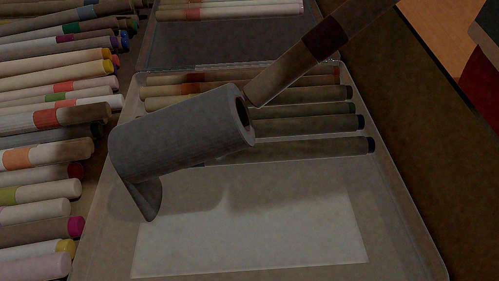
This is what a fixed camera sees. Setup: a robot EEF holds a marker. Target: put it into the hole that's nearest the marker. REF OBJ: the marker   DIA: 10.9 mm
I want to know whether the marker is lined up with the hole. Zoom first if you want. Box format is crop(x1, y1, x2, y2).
crop(210, 20, 370, 180)
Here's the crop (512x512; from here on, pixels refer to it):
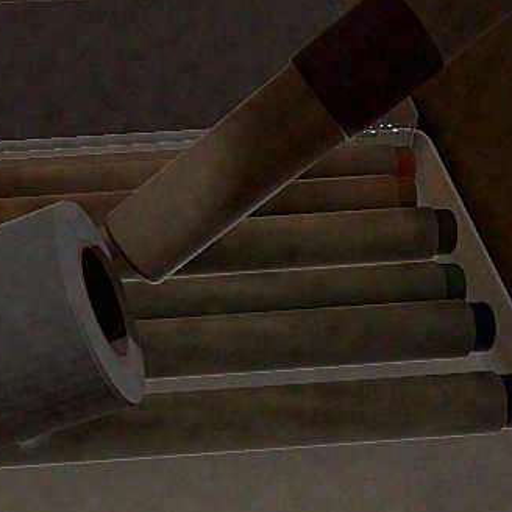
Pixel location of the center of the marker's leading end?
(127,253)
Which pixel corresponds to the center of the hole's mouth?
(105,302)
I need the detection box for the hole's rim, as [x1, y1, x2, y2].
[81, 246, 128, 357]
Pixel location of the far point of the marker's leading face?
(136,251)
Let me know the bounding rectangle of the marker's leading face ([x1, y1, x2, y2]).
[100, 219, 154, 287]
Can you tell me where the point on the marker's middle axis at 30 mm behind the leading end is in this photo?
(348,77)
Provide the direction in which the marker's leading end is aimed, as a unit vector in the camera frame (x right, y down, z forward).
[-0.77, 0.58, 0.28]
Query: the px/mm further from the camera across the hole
2.1
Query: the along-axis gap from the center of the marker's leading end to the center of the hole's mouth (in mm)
4.0 mm
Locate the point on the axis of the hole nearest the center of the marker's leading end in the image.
(137,291)
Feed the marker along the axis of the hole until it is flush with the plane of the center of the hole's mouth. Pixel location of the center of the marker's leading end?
(95,265)
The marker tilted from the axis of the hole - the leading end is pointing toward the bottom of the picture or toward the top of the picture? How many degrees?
Down, 18°
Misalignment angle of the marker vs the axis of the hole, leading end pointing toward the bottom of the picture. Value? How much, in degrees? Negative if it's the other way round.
18
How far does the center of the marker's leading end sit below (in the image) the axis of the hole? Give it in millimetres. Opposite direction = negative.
-4.3
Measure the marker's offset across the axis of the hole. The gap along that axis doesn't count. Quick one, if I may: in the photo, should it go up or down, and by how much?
Down, 4.3 mm
